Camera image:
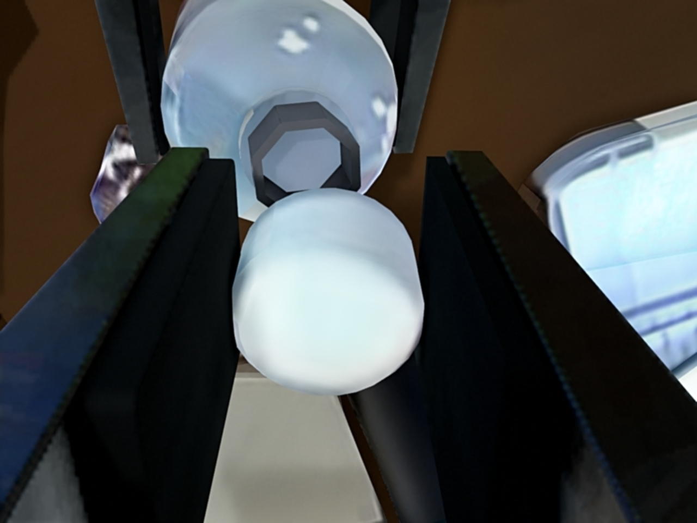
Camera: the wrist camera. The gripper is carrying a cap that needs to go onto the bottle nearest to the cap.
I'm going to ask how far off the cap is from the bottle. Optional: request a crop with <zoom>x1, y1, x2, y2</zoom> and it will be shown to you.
<zoom>140, 110, 460, 430</zoom>
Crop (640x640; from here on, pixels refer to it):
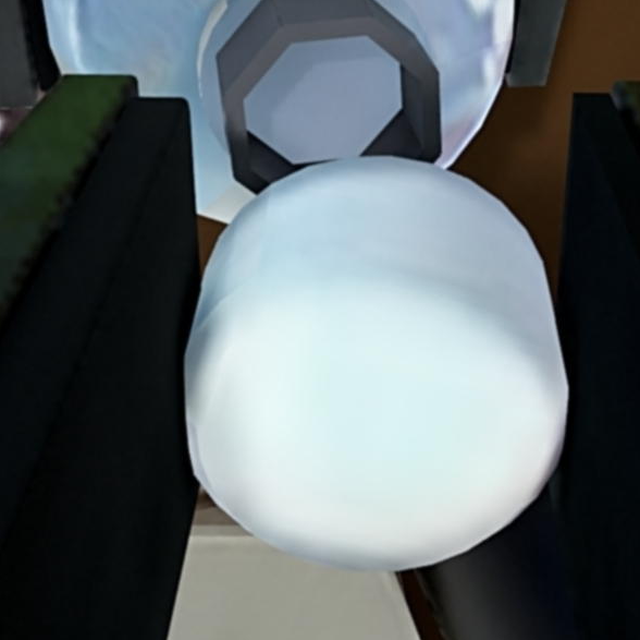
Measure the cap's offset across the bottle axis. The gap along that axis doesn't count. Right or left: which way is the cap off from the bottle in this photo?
It's off to the left.
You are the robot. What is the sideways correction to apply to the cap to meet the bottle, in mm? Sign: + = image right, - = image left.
+1.9 mm
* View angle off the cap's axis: 31°
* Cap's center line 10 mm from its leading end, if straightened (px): (406, 402)
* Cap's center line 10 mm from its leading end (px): (373, 408)
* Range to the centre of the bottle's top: 9.8 cm
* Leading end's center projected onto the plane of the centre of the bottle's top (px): (330, 185)
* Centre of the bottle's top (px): (336, 127)
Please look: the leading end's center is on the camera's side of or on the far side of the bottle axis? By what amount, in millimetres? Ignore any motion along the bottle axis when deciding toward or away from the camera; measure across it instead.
Far side, 4.4 mm
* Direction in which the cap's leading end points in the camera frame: [-0.01, -0.51, 0.86]
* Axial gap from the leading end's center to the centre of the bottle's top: 20.3 mm
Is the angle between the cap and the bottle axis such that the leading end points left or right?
Right
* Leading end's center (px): (376, 315)
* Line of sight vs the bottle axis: 23°
